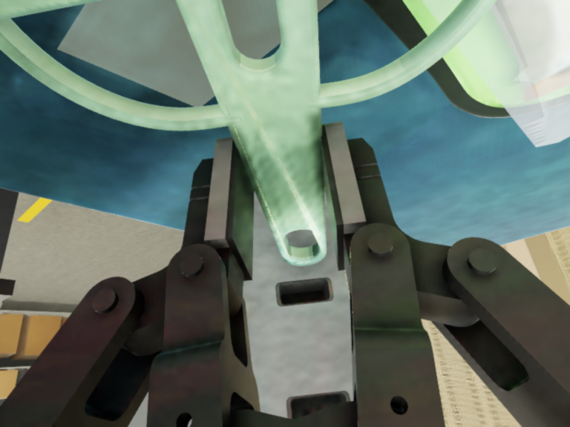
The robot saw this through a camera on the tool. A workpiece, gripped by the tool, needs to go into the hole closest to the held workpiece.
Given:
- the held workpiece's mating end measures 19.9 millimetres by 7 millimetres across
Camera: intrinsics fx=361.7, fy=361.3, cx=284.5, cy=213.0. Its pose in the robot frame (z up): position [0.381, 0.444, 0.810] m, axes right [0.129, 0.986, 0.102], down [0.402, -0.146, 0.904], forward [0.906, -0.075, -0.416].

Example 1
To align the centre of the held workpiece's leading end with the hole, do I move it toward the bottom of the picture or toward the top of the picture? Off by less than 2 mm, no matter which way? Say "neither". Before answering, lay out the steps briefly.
Leading end at (304, 259), hole at (304, 291)
Gap along the axis ≈ 13.3 mm
Pushed straight in, it lands at (304, 268)
Its miss has a component of 23.3 px toward the top of the picture
Scale that way ≈ 2.16 px/mm
Offset = 23.3 / 2.16 = 10.8 mm
Answer: Down

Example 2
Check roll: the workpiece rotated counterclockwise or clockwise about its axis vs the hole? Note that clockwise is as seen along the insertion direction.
Clockwise

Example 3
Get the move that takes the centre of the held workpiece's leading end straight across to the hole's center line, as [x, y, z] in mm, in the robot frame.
[-0.1, -1.2, 10.7]

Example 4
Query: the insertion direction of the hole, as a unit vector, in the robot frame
[0.99, -0.10, 0.00]

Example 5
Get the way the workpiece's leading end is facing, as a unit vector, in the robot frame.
[0.97, -0.02, 0.23]

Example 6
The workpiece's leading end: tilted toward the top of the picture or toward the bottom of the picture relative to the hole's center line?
Down

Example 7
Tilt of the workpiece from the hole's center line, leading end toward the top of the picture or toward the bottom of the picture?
Down

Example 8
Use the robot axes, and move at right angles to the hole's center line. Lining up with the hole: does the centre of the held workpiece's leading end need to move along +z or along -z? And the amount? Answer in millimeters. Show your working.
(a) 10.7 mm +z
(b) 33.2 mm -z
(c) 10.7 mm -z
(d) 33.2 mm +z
Move right ≈ -0.1 mm, along [0.10, 0.99, 0.10]
Move toward the bottom of the picture ≈ 10.8 mm, along [-0.01, -0.10, 0.99]
z: -0.1 × 0.1 + 10.8 × 0.99 = 10.7 mm
Answer: a
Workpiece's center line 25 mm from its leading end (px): (299, 226)
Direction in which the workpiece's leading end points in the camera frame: [0.13, 0.60, 0.79]
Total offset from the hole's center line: 10.8 mm
